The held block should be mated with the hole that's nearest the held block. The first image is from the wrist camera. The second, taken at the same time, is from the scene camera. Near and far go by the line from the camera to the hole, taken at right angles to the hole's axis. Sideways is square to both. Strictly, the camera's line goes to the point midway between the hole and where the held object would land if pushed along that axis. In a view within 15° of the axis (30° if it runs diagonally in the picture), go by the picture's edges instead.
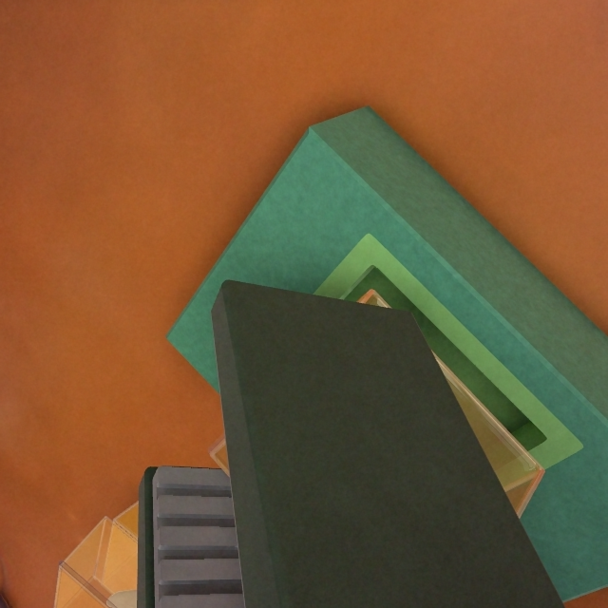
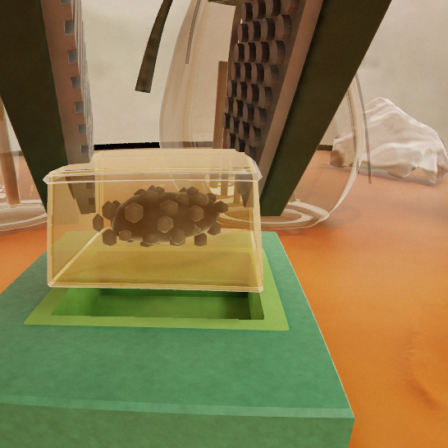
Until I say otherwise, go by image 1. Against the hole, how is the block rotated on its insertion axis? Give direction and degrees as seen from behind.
Clockwise 2°
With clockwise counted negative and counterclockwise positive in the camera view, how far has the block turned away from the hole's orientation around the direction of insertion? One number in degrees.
-2°
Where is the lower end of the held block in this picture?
(387, 427)
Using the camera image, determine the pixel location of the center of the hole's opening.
(390, 404)
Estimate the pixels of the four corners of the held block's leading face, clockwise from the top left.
(259, 393), (373, 285), (547, 469), (398, 545)
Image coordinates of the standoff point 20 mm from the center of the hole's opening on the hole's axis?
(326, 489)
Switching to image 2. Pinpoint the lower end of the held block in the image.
(166, 255)
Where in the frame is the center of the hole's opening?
(165, 278)
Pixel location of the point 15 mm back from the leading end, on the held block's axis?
(163, 162)
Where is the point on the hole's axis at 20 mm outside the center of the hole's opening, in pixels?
(161, 157)
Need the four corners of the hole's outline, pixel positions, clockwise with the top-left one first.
(97, 251), (249, 252), (265, 320), (49, 315)
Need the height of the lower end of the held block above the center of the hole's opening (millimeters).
4 mm
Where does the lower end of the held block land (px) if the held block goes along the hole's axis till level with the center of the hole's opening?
(166, 281)
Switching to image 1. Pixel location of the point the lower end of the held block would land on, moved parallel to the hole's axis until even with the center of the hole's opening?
(399, 411)
